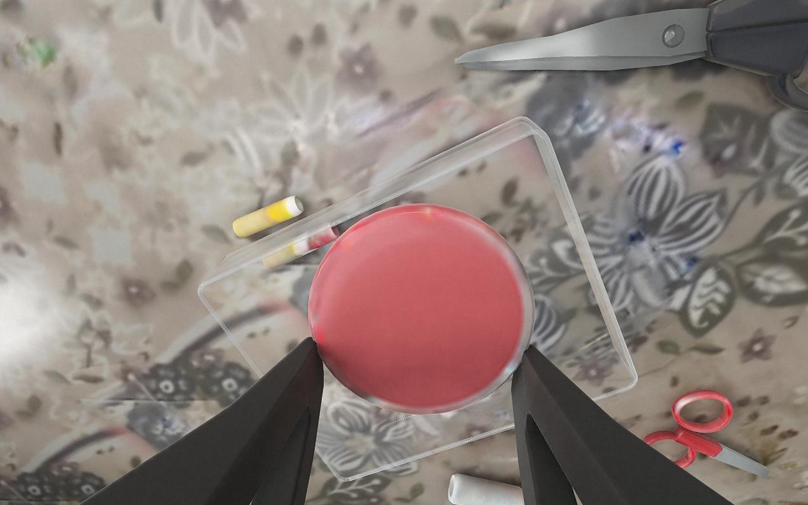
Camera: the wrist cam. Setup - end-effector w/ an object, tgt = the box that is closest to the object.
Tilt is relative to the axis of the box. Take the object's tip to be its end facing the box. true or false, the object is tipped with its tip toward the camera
false

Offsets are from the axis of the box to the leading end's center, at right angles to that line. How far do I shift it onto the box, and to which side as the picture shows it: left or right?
0.7 mm to the right

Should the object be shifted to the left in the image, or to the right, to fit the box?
It should be shifted to the right.

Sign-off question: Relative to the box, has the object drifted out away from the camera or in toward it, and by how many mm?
In toward the camera, 25.7 mm

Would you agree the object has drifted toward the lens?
Yes
